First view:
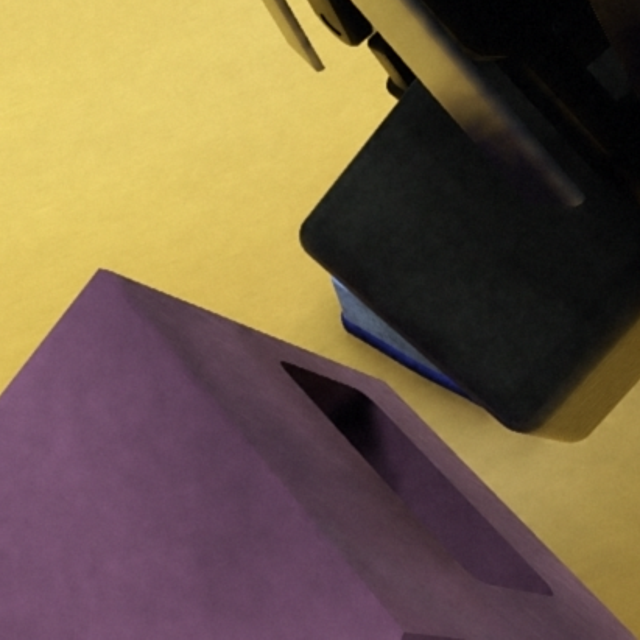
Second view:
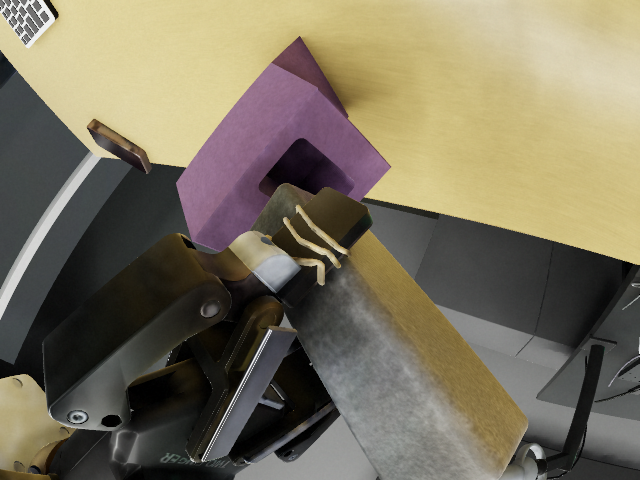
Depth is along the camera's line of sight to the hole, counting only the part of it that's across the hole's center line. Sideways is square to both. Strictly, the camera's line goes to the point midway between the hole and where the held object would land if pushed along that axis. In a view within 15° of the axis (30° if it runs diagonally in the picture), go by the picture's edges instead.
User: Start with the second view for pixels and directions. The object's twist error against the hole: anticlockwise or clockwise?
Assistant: The twist error is anticlockwise.
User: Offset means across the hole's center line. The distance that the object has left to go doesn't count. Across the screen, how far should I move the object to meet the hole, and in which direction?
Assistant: 14.8 mm to the right
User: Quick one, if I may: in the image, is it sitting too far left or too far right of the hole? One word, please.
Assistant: left
